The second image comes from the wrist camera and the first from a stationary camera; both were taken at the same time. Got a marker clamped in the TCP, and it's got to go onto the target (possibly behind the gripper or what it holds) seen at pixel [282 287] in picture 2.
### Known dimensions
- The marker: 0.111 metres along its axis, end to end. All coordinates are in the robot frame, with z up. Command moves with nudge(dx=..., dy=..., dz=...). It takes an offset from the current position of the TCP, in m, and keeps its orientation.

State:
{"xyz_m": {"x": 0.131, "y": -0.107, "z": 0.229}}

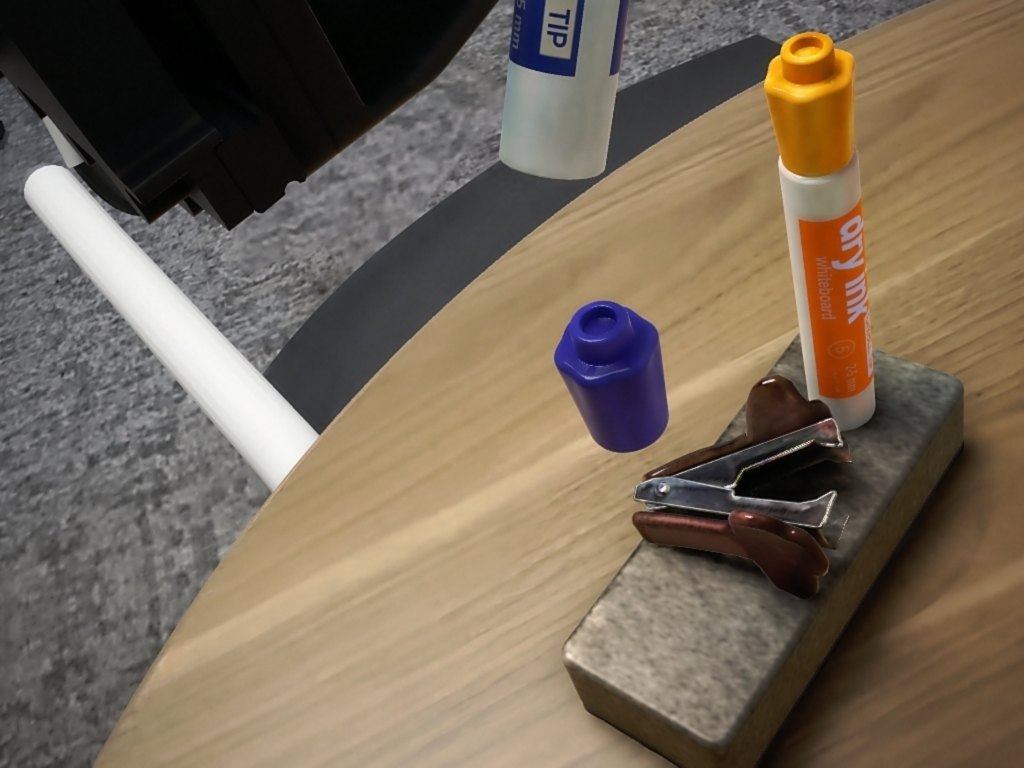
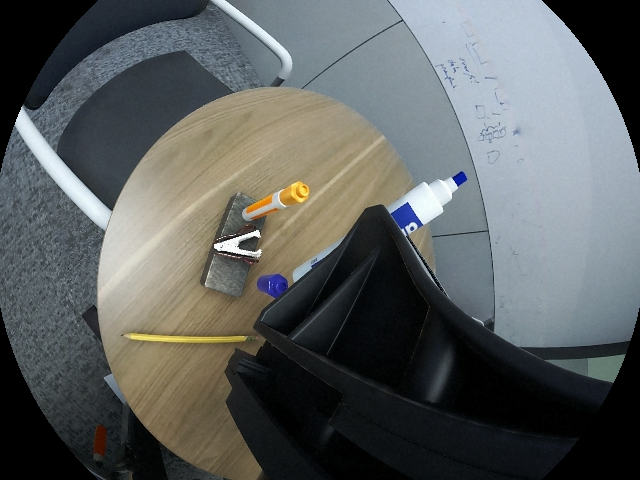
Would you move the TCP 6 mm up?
nudge(dx=0.000, dy=0.000, dz=0.006)

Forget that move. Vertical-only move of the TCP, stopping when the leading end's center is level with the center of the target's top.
nudge(dx=0.000, dy=0.000, dz=-0.030)
